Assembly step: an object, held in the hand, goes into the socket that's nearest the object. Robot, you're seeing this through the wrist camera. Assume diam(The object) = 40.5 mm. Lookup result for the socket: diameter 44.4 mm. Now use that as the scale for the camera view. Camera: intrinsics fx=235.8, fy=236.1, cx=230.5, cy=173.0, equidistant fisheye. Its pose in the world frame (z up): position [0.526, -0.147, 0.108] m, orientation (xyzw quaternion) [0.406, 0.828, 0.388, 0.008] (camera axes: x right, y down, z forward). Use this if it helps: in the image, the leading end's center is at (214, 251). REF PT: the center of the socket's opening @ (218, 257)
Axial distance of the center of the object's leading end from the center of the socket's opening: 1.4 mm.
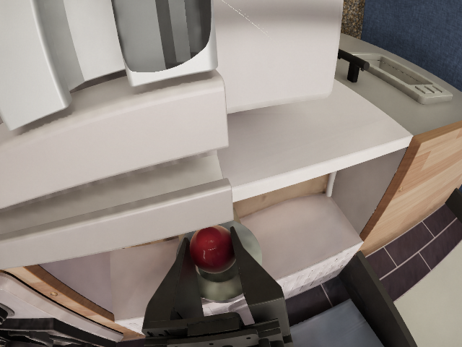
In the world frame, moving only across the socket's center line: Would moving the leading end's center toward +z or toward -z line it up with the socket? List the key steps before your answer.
Move to the right ≈ 1.1 mm, along [-0.77, 0.64, -0.02]
Move away from the viewer ≈ -5.7 mm, along [-0.12, -0.17, -0.98]
z: 1.1 × -0.02 + -5.7 × -0.98 = 5.6 mm
=> +z
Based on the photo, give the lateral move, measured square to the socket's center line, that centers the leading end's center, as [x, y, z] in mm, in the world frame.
[-0.2, 1.6, 5.6]
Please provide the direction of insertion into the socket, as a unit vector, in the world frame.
[0.63, 0.75, -0.20]
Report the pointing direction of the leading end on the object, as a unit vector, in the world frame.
[0.60, 0.77, -0.21]
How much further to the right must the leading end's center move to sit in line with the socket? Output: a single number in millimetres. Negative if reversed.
1.1
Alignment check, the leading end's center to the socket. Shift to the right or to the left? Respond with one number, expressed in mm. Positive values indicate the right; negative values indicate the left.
1.1
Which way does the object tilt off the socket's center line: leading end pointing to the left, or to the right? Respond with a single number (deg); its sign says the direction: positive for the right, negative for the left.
2
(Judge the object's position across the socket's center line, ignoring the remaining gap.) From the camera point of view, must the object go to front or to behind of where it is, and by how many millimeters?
To front, 5.7 mm
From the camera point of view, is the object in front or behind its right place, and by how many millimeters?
Behind, 5.7 mm
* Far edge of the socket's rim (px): (210, 234)
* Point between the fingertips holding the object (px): (210, 237)
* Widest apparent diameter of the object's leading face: 46 px
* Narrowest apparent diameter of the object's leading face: 43 px
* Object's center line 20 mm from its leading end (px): (211, 245)
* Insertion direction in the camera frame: [0.03, 0.56, 0.83]
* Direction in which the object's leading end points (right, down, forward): [0.06, 0.55, 0.83]
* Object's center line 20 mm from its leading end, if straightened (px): (212, 244)
